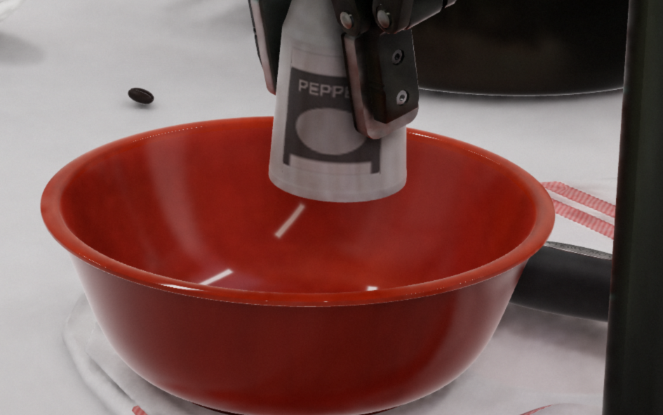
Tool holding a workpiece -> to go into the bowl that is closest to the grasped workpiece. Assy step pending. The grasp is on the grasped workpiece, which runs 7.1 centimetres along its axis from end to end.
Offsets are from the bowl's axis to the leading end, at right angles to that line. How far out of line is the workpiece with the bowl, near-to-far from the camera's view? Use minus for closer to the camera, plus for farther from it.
+10 mm
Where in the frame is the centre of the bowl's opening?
(299, 199)
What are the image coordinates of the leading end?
(337, 177)
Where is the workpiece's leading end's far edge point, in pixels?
(337, 153)
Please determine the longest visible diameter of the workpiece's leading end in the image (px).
137 px
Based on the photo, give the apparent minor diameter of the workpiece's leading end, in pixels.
49 px
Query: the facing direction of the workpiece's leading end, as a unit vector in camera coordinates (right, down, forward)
[-0.06, 0.92, 0.38]
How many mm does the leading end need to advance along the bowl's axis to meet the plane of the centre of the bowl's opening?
4 mm
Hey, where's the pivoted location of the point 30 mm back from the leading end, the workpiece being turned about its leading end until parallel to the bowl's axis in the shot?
(339, 89)
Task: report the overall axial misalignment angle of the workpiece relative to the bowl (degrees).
1 degree
